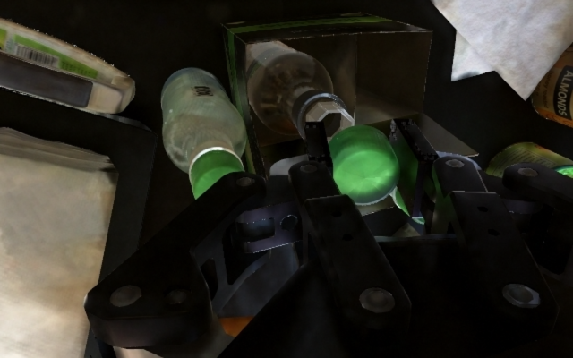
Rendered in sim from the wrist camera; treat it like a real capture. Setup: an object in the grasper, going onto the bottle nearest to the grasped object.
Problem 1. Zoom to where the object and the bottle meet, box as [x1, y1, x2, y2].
[260, 70, 410, 220]
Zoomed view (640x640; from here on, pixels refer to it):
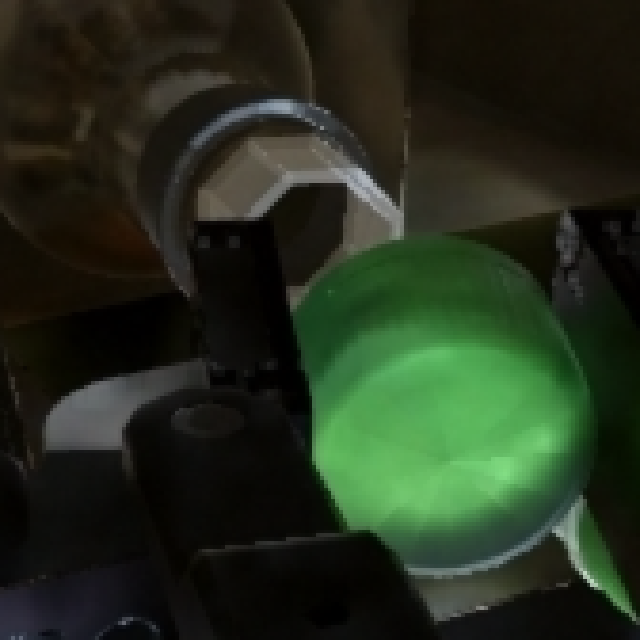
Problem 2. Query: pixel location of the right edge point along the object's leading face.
(558, 366)
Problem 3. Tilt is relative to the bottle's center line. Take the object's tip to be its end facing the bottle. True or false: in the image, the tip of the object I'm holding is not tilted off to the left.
True
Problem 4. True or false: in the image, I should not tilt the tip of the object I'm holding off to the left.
False
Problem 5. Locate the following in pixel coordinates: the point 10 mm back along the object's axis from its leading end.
(435, 419)
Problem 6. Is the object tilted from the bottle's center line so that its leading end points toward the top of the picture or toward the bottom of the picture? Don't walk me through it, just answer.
up
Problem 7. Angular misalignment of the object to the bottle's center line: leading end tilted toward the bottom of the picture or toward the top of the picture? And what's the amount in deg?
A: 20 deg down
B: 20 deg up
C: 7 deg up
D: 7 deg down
C
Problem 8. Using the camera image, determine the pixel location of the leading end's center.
(418, 363)
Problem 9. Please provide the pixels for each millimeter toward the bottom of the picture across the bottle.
8.9
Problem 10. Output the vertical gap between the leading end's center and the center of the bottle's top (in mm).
34.0
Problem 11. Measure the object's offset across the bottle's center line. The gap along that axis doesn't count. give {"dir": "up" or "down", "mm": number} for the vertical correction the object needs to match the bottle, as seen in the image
{"dir": "down", "mm": 1.4}
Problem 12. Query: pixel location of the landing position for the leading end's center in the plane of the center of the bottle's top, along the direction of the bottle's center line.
(288, 247)
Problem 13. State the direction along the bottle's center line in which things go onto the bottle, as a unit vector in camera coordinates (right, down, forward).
[-0.26, -0.41, 0.87]
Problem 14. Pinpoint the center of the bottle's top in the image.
(318, 257)
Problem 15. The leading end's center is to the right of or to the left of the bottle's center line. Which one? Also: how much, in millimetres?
3.4 mm left
